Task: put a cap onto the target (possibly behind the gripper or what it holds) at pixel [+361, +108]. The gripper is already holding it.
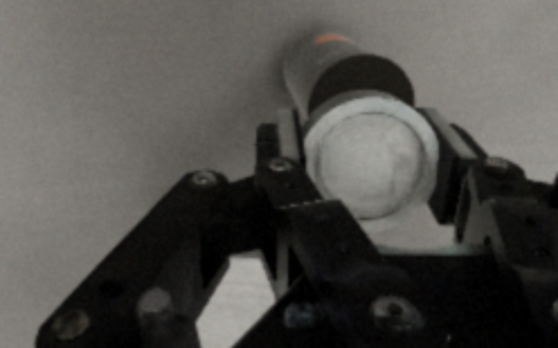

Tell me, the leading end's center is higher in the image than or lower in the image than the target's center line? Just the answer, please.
lower
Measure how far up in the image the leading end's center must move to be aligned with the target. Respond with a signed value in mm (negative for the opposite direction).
5.6
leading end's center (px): [360, 155]
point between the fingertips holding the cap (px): [350, 132]
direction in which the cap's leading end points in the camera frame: [0.02, -0.27, 0.96]
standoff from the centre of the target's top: 35.9 mm
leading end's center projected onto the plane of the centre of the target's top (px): [336, 123]
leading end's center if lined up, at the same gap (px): [390, 137]
